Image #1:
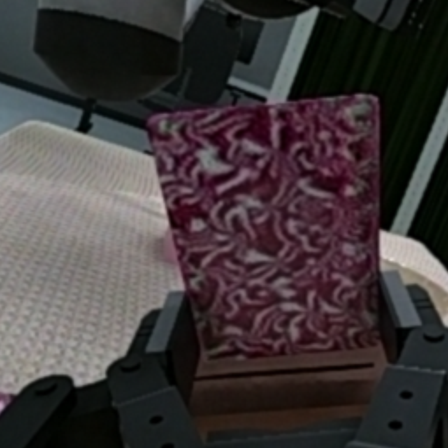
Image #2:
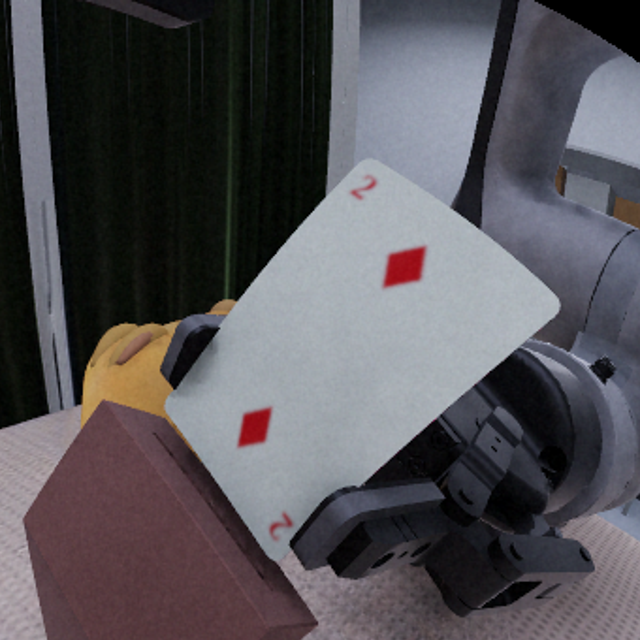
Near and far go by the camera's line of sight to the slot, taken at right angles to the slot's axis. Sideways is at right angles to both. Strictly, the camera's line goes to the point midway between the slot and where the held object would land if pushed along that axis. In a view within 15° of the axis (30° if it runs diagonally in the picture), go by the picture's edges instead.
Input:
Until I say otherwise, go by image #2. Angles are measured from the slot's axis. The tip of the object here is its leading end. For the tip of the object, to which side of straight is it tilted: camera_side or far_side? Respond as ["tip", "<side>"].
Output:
["tip", "far_side"]

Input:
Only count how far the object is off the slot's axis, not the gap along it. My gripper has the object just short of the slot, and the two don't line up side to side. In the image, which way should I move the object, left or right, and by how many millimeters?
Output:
Right, 3 mm

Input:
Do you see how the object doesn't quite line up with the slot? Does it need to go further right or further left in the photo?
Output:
It needs to go further right.

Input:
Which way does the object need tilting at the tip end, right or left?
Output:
Left

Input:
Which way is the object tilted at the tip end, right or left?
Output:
Right
